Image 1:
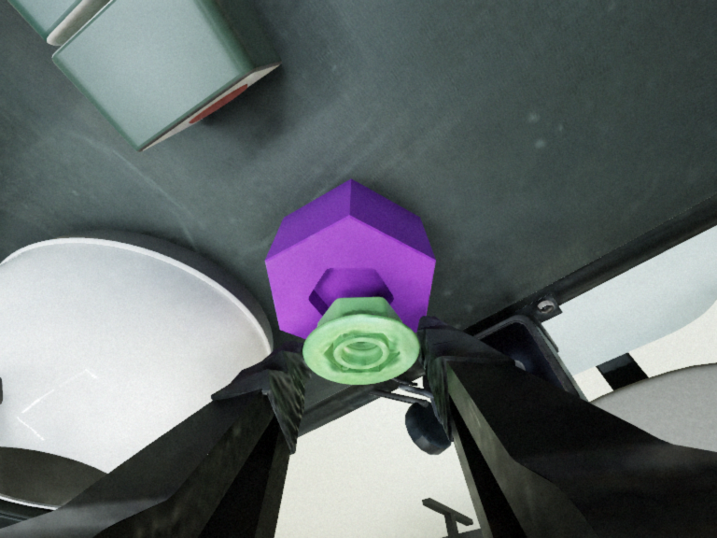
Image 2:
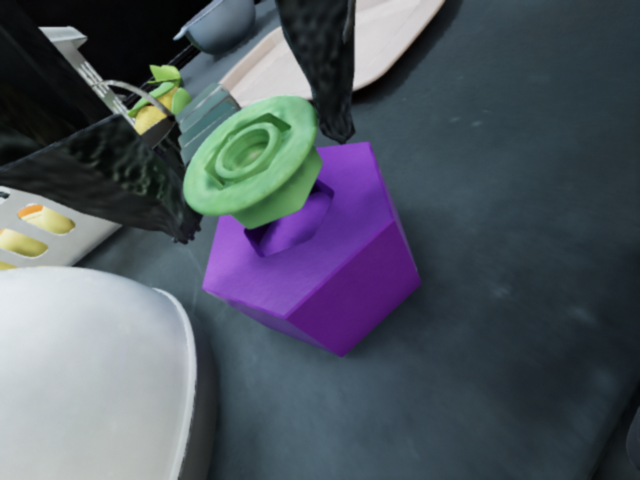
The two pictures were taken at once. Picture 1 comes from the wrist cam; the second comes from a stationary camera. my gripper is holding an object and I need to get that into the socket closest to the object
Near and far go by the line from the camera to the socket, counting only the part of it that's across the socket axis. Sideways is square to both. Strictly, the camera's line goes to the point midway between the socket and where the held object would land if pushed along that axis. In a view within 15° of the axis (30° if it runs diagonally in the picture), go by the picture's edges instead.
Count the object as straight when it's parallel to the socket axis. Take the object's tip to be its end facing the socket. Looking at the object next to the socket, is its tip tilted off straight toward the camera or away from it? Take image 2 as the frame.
Its tip is tilted off away from the camera.

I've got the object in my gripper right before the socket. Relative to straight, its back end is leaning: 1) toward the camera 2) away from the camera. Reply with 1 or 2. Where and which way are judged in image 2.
1

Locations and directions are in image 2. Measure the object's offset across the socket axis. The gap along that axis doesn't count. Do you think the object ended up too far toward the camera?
Yes

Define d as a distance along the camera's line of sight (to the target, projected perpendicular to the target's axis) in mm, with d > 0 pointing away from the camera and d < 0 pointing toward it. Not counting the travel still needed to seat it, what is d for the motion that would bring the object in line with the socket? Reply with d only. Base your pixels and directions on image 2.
2.1

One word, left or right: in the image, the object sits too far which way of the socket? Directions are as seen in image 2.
right

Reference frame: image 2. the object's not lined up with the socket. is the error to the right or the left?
to the right

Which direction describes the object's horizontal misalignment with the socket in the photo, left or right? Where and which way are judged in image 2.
Right
